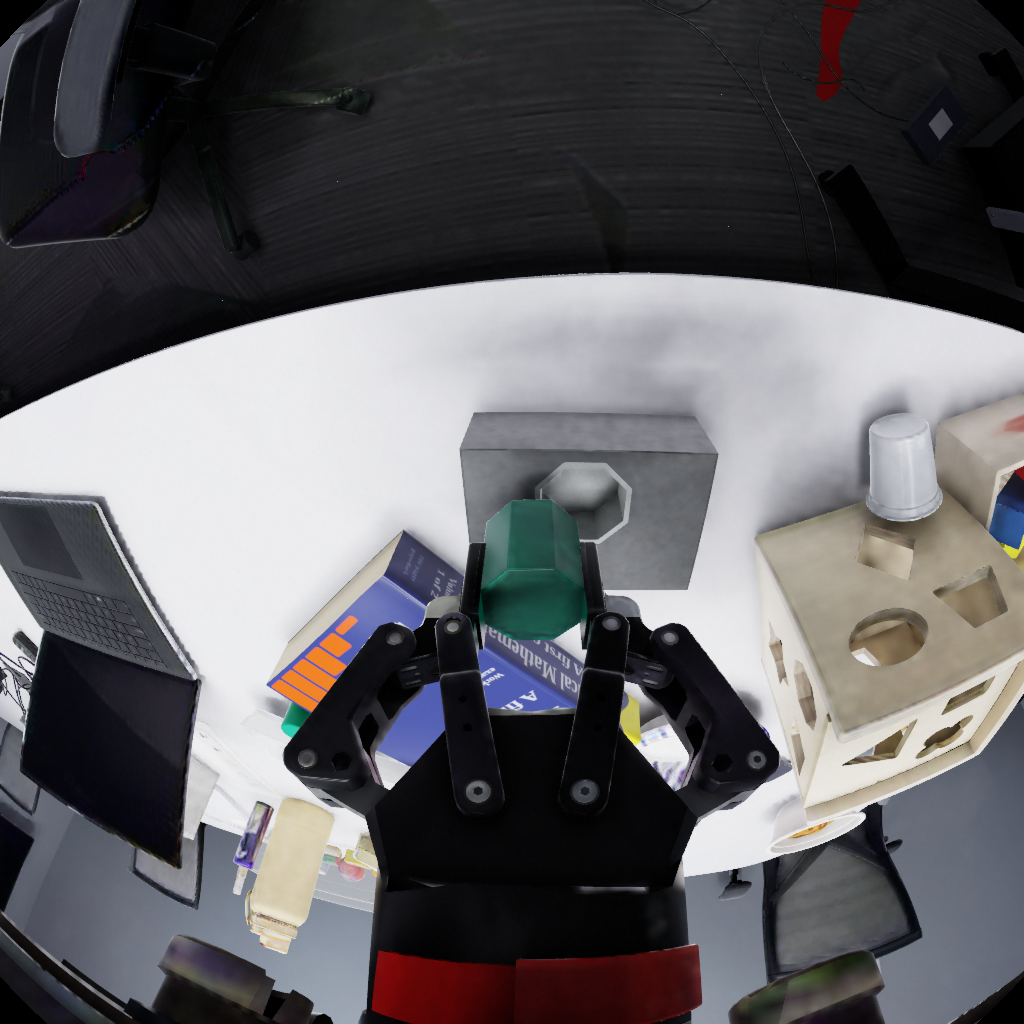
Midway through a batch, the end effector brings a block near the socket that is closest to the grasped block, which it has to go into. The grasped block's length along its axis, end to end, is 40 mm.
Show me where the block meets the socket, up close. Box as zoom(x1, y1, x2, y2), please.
zoom(380, 360, 720, 700)
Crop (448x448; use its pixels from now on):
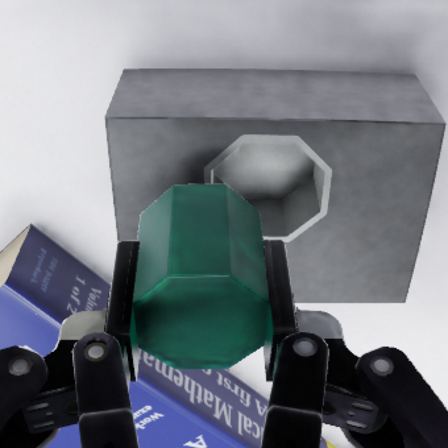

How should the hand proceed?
Swing the block's rear end 3.4° to the left and 2.4° toward the viewer, pivoting on its leading end. Move the block 22.1 mm to the right. Then guide it straight in.
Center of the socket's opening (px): (267, 191)
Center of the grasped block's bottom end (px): (200, 231)
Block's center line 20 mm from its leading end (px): (201, 275)
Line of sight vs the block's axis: 39.3°
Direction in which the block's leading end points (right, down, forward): [0.02, -0.59, 0.80]
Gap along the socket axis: 23.0 mm
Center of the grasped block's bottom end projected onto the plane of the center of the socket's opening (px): (203, 191)
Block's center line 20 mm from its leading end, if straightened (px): (197, 273)
